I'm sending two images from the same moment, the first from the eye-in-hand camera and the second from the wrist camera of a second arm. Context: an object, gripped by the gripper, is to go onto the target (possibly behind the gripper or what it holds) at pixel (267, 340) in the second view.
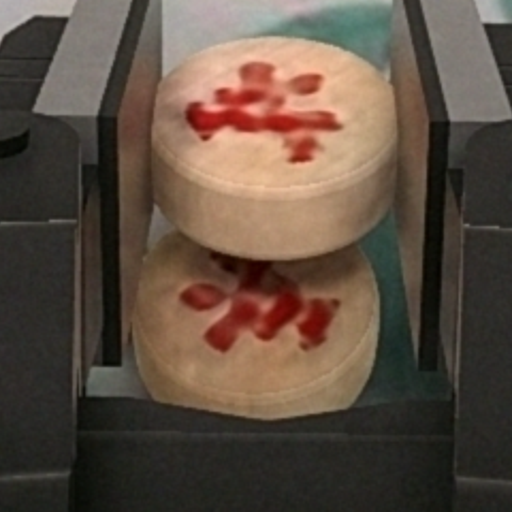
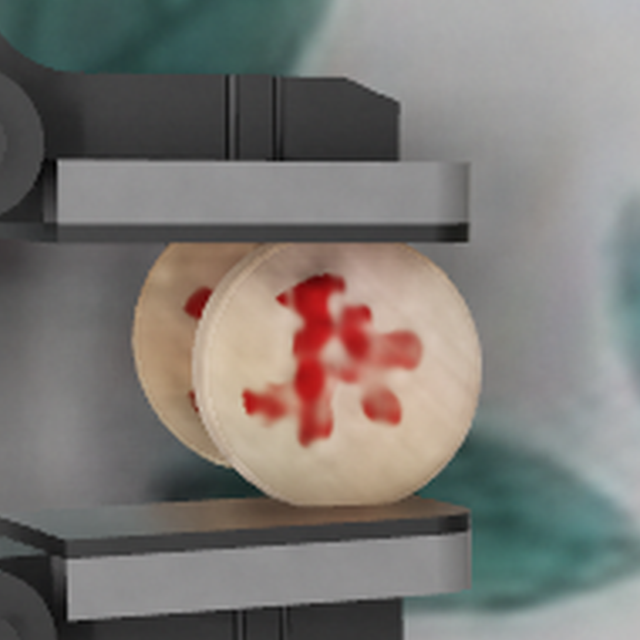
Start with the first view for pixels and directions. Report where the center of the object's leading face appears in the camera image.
(274, 181)
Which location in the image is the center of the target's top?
(255, 288)
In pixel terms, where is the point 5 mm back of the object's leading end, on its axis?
(275, 141)
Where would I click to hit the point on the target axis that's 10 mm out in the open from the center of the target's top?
(254, 222)
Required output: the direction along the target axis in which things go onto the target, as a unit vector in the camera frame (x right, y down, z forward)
[-0.01, 0.77, 0.64]
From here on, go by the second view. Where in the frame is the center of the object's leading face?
(328, 366)
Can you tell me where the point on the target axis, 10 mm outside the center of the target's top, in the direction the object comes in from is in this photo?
(265, 346)
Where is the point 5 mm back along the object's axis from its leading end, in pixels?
(337, 369)
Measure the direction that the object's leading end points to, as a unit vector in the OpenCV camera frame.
[-0.19, -0.17, 0.97]
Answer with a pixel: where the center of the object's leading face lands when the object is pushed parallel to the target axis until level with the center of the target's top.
(328, 359)
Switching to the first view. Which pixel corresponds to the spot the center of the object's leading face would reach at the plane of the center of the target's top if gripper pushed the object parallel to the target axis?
(274, 245)
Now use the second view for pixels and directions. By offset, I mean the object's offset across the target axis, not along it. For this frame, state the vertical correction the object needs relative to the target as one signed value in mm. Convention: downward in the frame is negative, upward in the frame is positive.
+1.8 mm
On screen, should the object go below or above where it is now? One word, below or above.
above
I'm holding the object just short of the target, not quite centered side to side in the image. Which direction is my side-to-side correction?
Leftward.
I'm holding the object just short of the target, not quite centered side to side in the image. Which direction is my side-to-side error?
Rightward.
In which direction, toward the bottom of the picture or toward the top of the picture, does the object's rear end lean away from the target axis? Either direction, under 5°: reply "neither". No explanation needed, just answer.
neither
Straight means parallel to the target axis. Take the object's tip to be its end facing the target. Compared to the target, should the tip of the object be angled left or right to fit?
Right.
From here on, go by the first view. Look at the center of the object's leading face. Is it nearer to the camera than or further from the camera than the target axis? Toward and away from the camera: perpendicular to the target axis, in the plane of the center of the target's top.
Further
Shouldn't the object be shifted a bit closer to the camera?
Yes
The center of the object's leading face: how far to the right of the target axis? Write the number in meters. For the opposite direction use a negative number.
0.0019
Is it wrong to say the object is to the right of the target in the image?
No
